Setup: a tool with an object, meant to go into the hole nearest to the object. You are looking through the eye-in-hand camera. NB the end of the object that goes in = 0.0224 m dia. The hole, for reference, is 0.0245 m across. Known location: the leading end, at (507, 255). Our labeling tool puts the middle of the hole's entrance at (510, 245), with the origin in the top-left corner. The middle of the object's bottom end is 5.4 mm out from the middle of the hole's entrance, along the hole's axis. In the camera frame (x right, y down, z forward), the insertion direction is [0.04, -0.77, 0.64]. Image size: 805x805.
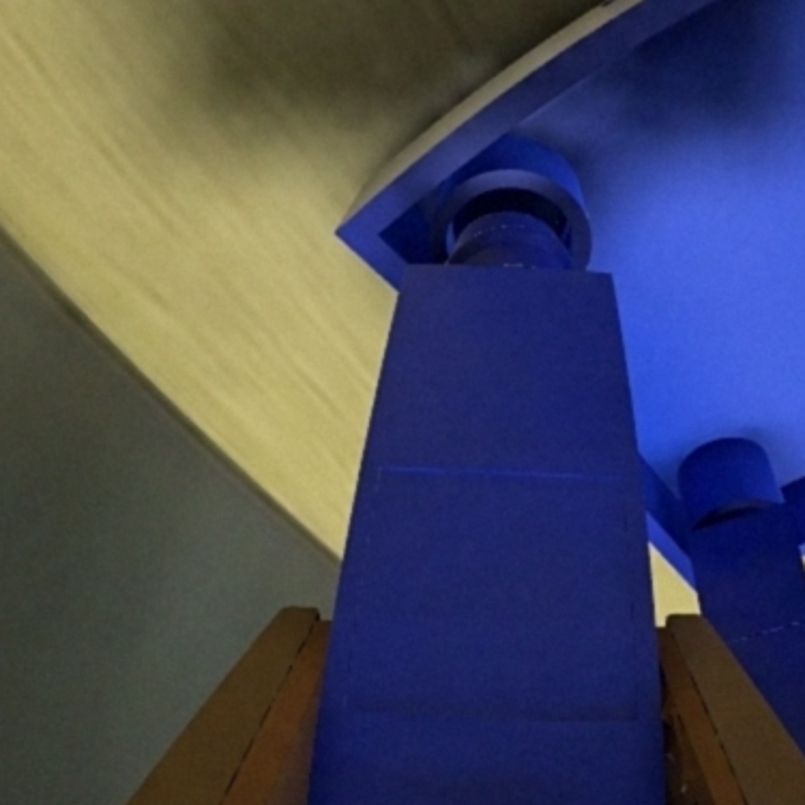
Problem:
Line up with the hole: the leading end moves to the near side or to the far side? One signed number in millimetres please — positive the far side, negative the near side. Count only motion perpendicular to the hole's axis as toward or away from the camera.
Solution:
0.2
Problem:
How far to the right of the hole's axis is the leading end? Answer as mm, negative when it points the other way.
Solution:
-0.4
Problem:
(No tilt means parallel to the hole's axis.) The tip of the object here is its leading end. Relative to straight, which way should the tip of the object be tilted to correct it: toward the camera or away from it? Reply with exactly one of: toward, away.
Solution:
away
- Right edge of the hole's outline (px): (574, 248)
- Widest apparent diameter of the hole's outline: 127 px
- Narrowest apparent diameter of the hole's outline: 111 px
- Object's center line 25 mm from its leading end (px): (504, 343)
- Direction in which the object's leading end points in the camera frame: [0.05, -0.85, 0.53]
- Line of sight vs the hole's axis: 25°
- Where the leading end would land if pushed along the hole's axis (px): (508, 244)
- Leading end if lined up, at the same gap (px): (510, 257)
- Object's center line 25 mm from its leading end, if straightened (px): (505, 325)
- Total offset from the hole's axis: 0.5 mm
